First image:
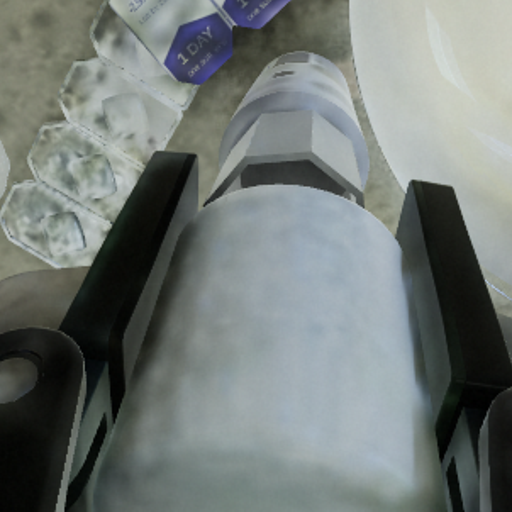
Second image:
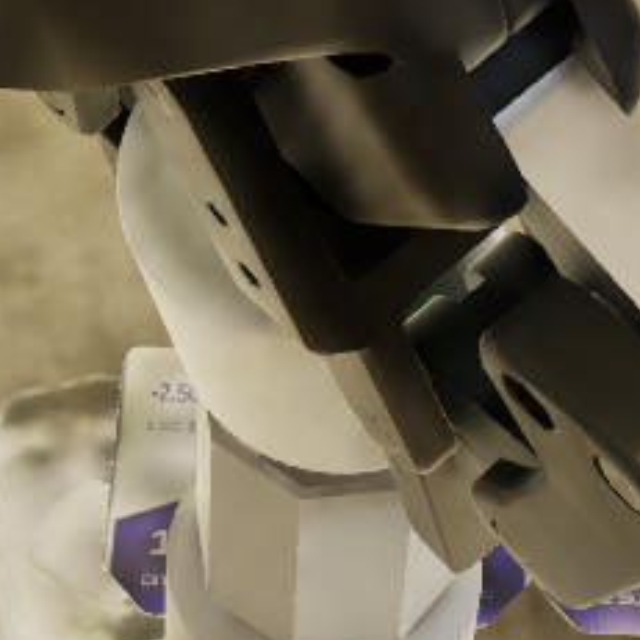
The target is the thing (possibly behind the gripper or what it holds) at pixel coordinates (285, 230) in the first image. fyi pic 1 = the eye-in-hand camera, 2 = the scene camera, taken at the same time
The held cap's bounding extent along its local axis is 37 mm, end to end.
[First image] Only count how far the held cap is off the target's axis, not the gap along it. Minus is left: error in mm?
2 mm

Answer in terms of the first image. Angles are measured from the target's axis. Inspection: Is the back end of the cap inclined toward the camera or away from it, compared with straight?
The back end is inclined 15° away from the camera.

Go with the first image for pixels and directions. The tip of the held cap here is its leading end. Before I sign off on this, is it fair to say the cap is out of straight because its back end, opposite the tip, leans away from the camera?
Yes

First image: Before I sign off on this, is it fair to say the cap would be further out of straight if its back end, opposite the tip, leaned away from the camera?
Yes
